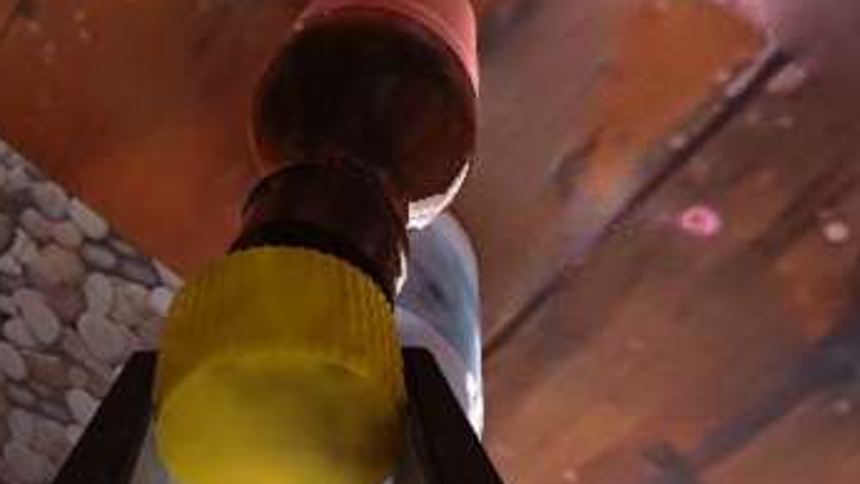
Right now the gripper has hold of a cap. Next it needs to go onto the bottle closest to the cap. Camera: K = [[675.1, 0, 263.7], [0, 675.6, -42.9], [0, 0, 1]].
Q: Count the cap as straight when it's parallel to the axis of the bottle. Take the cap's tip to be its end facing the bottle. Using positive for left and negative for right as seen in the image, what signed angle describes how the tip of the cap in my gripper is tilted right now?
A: 16.3°

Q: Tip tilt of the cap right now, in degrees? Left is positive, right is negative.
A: +16.3°

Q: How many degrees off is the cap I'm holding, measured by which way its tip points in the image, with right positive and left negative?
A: -16.3°

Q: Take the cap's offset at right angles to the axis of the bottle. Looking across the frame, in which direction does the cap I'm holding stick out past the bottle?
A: To the left.

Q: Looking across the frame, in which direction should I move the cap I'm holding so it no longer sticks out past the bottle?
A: To the right.

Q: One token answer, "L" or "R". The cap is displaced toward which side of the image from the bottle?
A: L

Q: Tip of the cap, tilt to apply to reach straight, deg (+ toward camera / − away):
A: -5.4°

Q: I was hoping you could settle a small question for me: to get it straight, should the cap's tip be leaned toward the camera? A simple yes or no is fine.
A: No

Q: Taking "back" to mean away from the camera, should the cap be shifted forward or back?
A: forward

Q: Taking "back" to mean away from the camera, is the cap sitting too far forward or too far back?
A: too far back
